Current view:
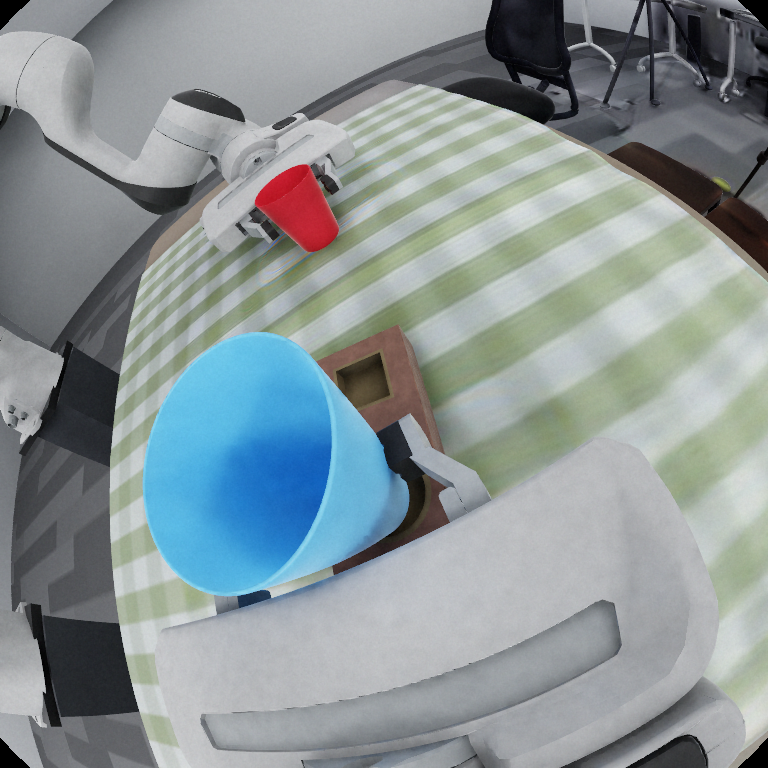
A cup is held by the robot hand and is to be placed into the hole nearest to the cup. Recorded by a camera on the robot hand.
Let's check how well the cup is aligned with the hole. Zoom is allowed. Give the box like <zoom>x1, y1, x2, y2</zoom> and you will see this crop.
<zoom>170, 330, 530, 690</zoom>
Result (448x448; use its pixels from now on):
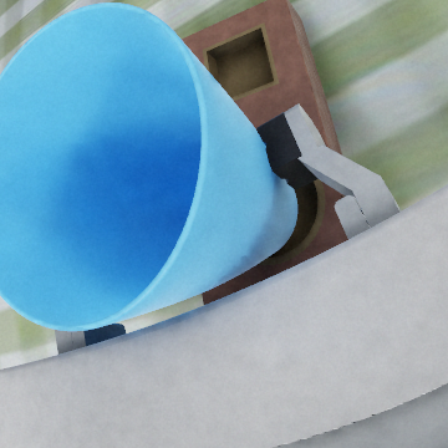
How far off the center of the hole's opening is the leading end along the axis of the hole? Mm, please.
7 mm
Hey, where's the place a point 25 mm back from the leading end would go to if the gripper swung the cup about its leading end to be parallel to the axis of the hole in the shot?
(222, 200)
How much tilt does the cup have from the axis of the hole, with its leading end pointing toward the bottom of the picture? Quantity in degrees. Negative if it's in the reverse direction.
-3
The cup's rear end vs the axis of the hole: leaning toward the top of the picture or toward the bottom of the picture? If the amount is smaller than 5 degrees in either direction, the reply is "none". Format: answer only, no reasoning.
none
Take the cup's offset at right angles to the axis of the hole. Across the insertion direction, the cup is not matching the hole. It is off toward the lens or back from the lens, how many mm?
Back from the lens, 3 mm.
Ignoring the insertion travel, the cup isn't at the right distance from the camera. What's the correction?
Bring it closer to the camera.
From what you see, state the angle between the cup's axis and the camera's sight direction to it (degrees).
23 degrees
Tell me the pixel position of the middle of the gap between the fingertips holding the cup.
(182, 177)
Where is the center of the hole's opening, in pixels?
(266, 205)
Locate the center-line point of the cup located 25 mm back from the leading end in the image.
(225, 204)
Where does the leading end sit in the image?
(250, 210)
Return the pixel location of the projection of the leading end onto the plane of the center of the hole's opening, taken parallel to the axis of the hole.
(257, 213)
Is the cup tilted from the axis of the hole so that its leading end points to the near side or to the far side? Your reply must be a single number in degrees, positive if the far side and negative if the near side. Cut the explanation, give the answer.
4
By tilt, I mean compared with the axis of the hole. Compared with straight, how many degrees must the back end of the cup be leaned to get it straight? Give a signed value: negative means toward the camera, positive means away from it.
+4°
